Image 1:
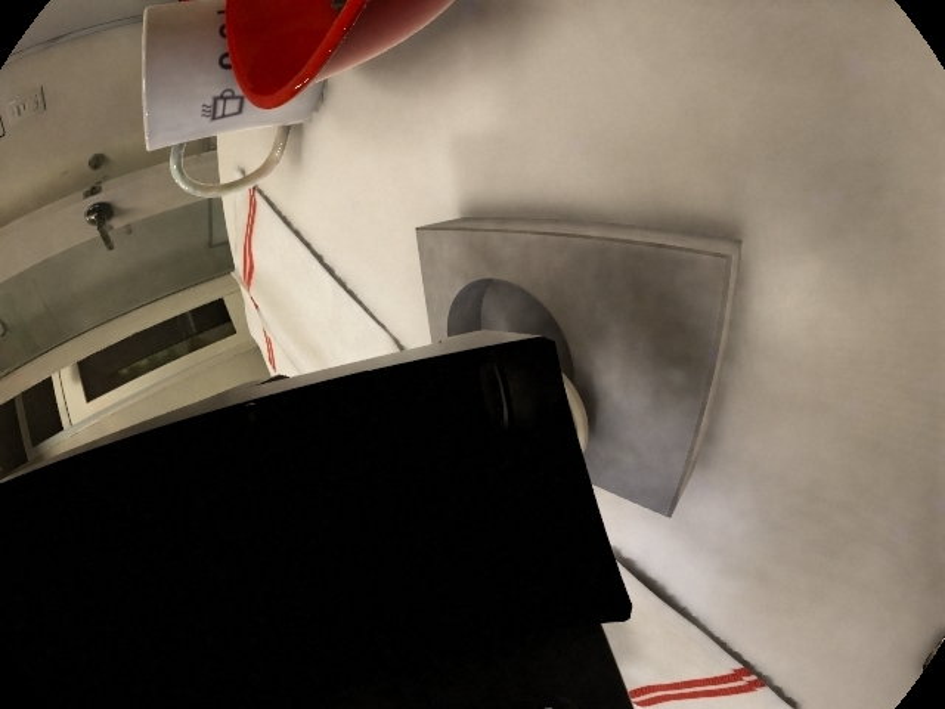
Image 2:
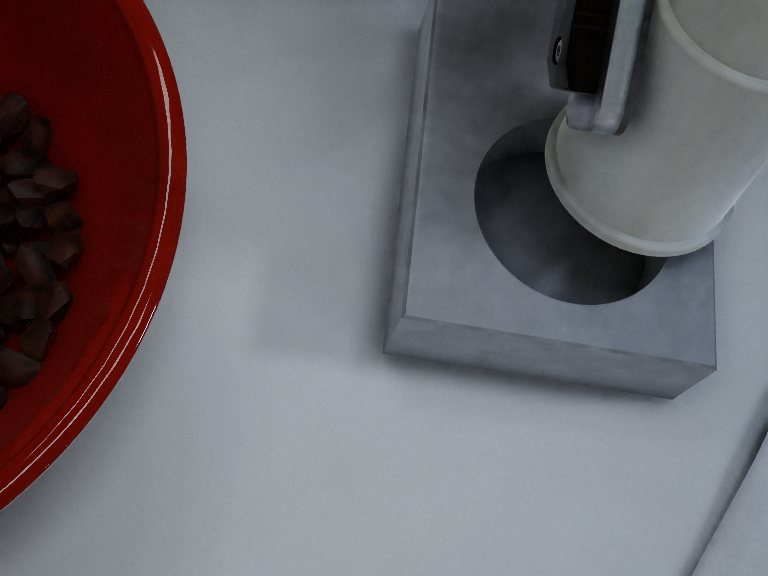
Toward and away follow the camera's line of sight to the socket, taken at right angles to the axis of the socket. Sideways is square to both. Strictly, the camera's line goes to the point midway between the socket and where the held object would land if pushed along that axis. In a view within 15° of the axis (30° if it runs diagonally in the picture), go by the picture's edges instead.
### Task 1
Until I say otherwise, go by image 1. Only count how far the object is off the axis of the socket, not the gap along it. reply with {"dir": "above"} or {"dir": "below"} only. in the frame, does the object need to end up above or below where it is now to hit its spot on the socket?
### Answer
{"dir": "above"}
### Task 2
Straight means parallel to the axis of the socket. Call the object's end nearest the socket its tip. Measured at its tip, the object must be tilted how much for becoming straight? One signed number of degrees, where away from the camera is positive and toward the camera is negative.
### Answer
-5°
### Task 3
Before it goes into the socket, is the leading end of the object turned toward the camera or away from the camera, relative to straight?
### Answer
away
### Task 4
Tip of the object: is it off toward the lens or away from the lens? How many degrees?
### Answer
Away from the lens, 5°
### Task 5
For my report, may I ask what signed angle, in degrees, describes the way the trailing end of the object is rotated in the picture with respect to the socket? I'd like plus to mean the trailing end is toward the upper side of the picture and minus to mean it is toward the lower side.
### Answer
-5°
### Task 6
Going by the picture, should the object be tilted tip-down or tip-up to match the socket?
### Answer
tip-down
